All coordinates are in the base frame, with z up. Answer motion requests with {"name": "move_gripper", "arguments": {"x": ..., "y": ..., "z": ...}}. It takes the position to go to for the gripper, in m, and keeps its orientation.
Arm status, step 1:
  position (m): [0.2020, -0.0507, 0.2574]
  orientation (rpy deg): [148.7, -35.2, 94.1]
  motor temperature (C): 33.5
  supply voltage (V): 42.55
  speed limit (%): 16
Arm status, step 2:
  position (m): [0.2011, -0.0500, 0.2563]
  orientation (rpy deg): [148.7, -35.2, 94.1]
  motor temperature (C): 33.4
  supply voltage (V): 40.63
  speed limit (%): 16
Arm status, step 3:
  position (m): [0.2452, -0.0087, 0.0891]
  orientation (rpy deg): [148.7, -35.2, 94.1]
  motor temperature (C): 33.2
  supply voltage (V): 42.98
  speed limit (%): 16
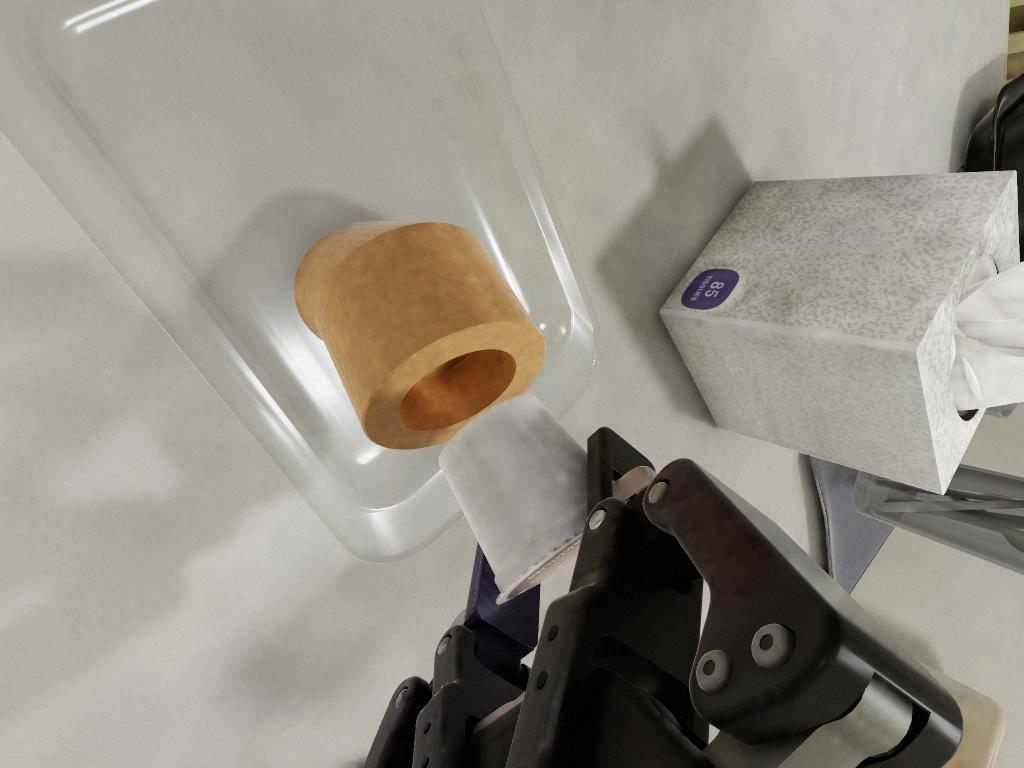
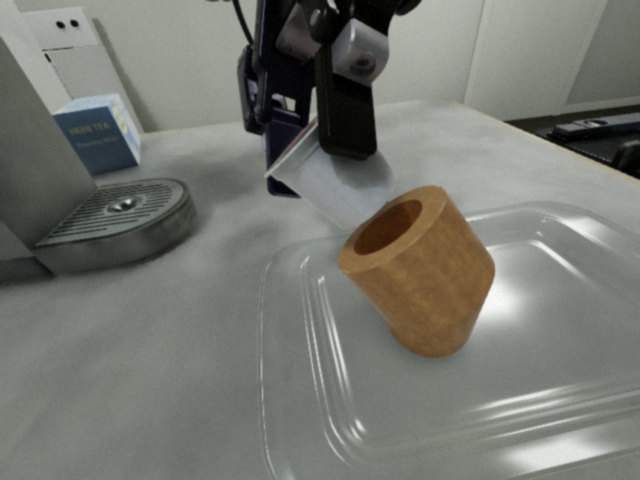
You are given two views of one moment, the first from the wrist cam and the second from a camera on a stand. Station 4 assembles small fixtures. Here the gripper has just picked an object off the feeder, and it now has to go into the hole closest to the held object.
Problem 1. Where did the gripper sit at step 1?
[0.2020, -0.0507, 0.2574]
